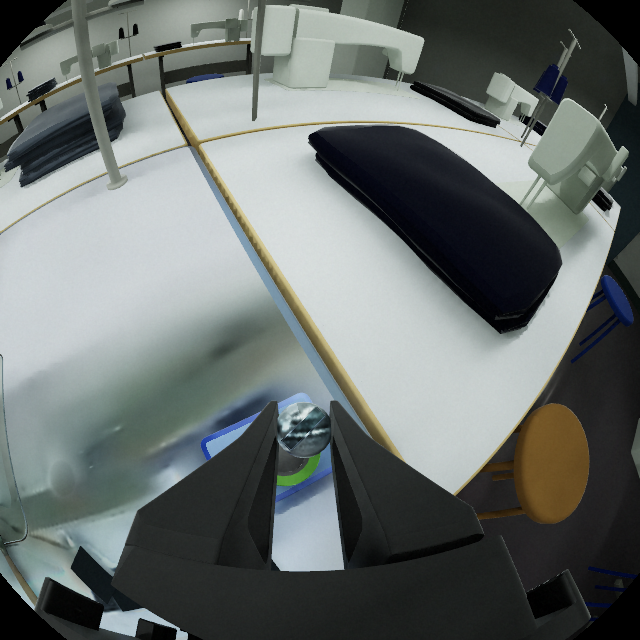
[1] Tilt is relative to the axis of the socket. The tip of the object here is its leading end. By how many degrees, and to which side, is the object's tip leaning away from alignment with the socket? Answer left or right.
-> 5.2 degrees, right

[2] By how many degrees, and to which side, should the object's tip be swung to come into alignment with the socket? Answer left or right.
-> 5.2 degrees, left

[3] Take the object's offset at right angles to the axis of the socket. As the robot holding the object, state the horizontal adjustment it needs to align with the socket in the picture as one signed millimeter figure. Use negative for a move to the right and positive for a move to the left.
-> +8.1 mm

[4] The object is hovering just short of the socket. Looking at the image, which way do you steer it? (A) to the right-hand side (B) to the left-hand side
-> B

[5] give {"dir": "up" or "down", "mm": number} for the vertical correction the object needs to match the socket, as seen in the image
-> {"dir": "down", "mm": 6.7}
